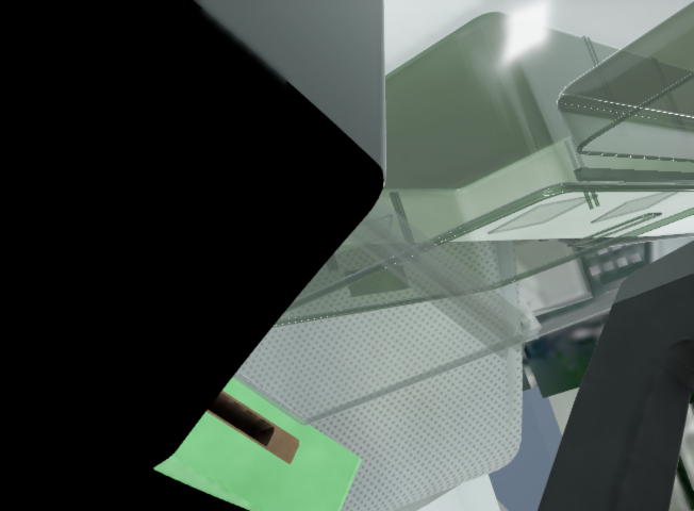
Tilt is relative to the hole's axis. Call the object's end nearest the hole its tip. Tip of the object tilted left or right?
Left
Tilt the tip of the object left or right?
Right
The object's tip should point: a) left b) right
b
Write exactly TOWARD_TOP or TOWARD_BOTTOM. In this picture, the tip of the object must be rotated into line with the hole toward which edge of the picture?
TOWARD_TOP
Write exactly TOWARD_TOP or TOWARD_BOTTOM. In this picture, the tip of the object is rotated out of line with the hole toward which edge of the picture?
TOWARD_BOTTOM
